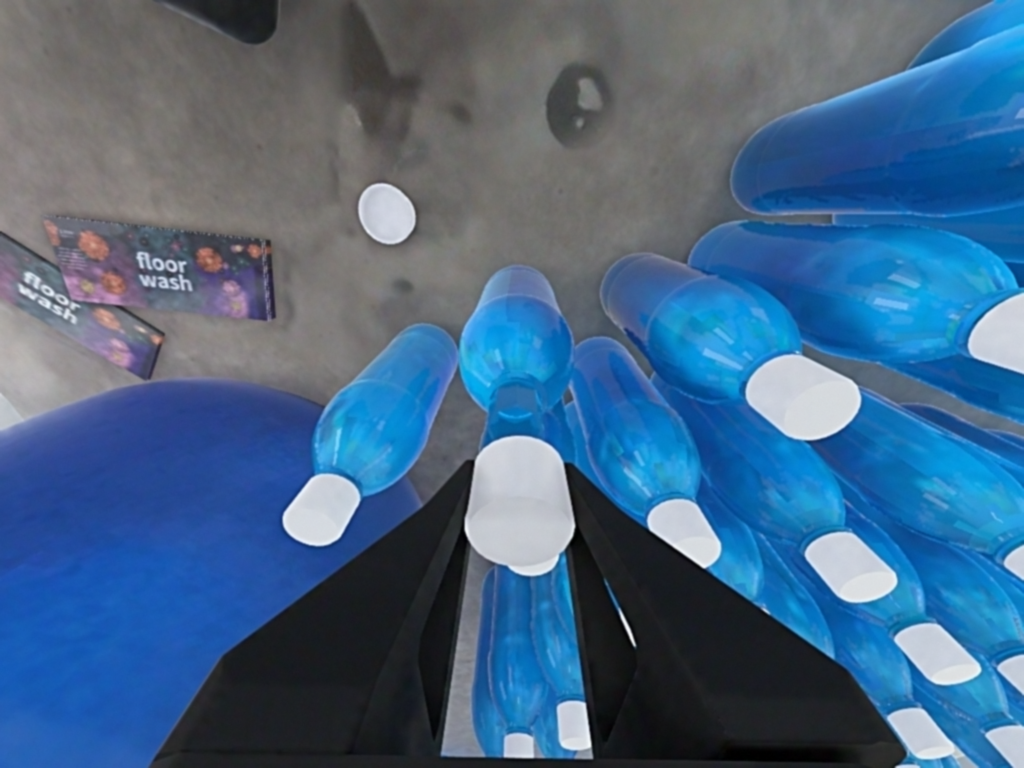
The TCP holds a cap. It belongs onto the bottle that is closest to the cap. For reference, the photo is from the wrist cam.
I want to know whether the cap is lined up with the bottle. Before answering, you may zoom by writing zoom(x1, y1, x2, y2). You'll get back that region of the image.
zoom(400, 300, 680, 580)
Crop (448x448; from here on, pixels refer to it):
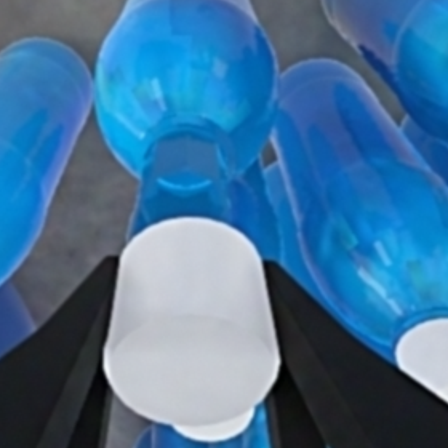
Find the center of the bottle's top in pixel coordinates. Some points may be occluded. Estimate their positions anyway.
[184, 205]
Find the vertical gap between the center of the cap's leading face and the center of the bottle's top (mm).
34.1 mm
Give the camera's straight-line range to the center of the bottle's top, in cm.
14.6 cm
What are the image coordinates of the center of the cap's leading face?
[190, 276]
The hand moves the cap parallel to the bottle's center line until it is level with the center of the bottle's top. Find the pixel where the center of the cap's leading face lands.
[190, 188]
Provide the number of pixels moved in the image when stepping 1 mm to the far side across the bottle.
3.0
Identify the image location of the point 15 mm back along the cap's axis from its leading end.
[190, 332]
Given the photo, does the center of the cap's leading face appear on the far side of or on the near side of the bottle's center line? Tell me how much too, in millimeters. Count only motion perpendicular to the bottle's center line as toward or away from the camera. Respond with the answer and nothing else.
Near side, 5.7 mm
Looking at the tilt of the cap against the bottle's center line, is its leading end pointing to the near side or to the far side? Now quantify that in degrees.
Near side, 0.2°
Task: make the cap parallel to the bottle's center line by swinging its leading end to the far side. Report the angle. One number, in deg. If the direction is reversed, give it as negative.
0.2
